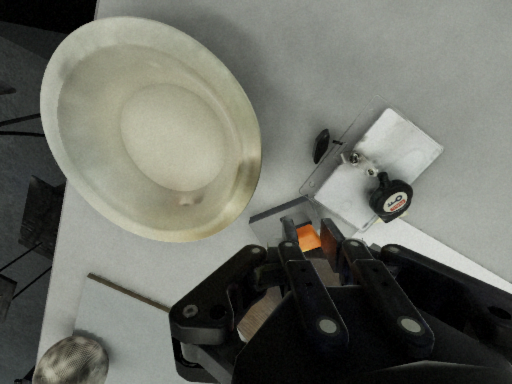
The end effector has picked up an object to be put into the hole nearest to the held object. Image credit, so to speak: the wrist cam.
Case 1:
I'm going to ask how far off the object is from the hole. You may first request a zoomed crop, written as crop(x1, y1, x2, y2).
crop(250, 170, 350, 270)
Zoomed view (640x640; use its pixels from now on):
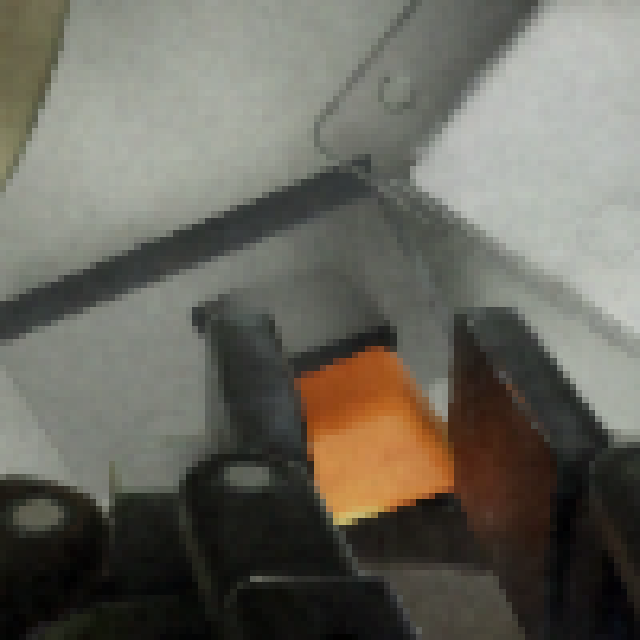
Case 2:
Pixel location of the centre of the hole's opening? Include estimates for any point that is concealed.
[293, 329]
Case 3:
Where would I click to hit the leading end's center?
[341, 411]
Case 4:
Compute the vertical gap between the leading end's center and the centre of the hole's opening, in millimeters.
19.9 mm
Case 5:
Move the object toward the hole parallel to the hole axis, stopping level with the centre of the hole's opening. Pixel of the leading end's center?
[331, 323]
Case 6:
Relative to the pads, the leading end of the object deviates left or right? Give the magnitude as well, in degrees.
right, 3.8°
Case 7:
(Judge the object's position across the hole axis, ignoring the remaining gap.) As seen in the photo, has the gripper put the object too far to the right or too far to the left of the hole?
It has put it too far to the right.
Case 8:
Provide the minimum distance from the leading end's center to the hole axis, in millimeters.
5.2 mm
